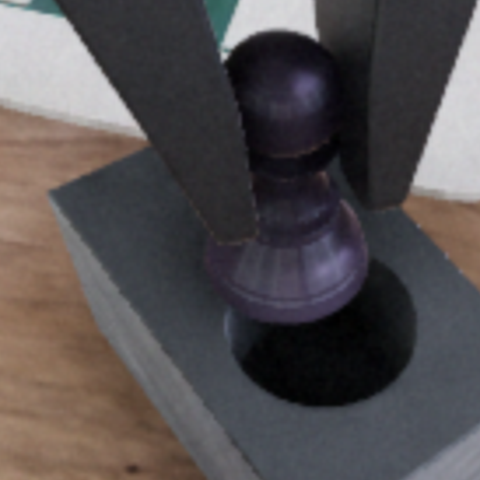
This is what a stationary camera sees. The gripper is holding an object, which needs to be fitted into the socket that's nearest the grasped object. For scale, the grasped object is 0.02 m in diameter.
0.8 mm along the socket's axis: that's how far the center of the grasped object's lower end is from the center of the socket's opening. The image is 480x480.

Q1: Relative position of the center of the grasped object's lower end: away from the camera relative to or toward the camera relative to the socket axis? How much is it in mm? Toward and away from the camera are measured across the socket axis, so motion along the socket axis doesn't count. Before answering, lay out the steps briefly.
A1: Leading end at (287, 258), socket at (323, 320)
Gap along the axis ≈ 0.8 mm
Pushed straight in, it lands at (287, 262)
Its miss has a component of 57.0 px away from the camera
Scale that way ≈ 6.79 px/mm
Offset = 57.0 / 6.79 = 8.4 mm
Answer: 8.4 mm away
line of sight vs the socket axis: 32°
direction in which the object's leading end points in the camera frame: [-0.10, 0.53, 0.84]
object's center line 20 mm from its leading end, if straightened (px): (288, 144)
